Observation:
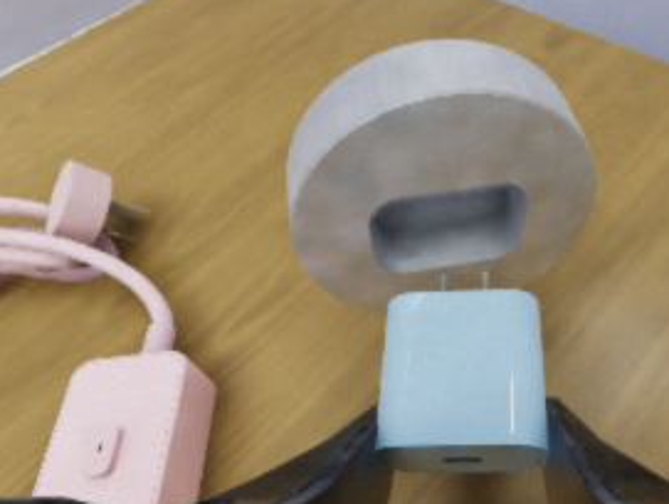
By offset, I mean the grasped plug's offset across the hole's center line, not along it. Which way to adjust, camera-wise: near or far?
Near.
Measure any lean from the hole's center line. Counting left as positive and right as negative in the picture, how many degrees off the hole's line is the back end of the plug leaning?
13.3°
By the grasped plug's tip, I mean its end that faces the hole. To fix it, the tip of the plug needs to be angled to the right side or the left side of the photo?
It needs to be angled to the left side.
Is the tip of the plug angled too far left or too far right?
Too far right
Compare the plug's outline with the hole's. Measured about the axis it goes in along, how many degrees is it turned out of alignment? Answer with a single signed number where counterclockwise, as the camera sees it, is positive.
+5.9 degrees
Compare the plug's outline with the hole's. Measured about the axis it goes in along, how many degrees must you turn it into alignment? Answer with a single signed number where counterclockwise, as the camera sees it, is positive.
-5.9 degrees
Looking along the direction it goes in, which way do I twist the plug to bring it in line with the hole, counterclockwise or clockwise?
Twist it 5.9° clockwise.
